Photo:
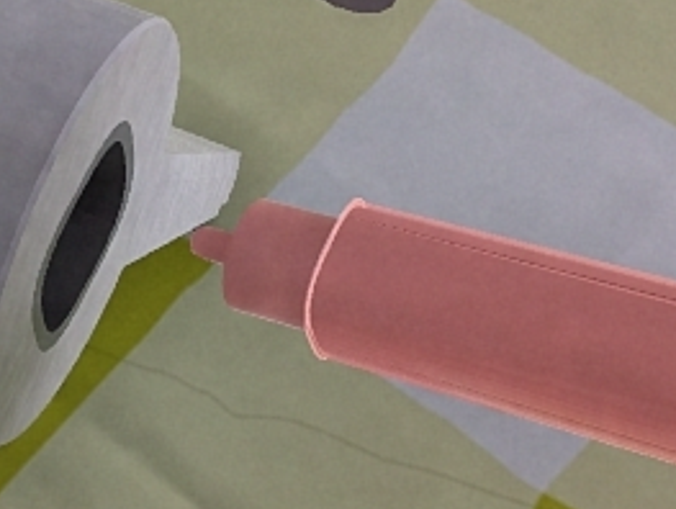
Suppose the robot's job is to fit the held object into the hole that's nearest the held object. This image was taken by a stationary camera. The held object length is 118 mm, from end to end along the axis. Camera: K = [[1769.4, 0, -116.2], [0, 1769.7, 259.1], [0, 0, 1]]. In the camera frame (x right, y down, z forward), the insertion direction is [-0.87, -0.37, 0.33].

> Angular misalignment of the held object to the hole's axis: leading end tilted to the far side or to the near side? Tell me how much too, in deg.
14° to the far side

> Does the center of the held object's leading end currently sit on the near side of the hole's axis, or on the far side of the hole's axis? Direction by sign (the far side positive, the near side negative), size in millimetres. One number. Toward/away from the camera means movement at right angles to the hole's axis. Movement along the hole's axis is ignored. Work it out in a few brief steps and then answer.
Leading end at (191, 238), hole at (84, 238)
Gap along the axis ≈ 10.8 mm
Pushed straight in, it lands at (94, 199)
Its miss has a component of 6.2 px to the near side
Scale that way ≈ 2.24 px/mm
Offset = 6.2 / 2.24 = 2.8 mm
Final answer: -2.8

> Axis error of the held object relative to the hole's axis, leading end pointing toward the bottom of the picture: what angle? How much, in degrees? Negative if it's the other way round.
6

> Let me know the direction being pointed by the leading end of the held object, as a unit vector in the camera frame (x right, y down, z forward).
[-0.80, -0.25, 0.55]

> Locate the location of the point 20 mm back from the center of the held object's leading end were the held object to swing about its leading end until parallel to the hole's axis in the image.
(382, 314)

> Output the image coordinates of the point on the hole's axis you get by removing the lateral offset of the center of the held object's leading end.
(180, 277)
